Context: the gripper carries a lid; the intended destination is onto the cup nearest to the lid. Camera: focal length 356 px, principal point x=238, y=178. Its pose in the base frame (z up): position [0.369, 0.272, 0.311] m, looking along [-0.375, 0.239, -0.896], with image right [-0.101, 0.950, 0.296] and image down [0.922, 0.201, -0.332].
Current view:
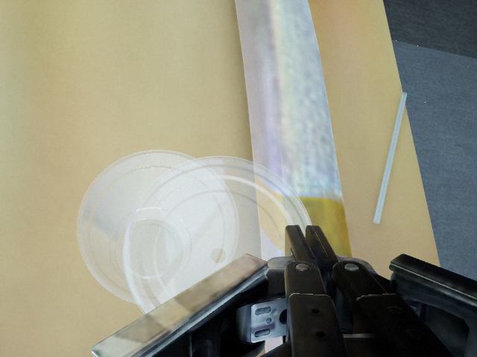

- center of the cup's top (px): x=163, y=222
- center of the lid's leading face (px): x=219, y=251
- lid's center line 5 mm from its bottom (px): x=218, y=254
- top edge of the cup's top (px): x=168, y=149
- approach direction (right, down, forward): [-0.30, 0.33, 0.90]
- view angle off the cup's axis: 14°
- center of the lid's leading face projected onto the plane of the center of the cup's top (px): x=206, y=259
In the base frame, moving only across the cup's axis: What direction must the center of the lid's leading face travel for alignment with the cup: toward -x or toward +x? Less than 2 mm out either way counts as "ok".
-x
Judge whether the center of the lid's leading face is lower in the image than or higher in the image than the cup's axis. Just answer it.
lower
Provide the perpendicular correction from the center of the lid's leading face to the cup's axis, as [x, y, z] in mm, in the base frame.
[-17.0, -27.8, 0.0]
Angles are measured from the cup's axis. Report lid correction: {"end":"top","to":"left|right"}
{"end":"top","to":"right"}
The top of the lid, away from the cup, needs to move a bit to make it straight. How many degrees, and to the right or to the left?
16° to the right
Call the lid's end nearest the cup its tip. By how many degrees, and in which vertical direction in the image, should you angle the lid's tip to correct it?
22° down
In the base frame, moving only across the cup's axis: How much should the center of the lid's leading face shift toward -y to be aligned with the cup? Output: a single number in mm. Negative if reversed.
27.8
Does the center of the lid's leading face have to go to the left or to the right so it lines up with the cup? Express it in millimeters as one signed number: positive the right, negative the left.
-25.8
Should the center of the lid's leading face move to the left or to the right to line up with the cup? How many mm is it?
25.8 mm left
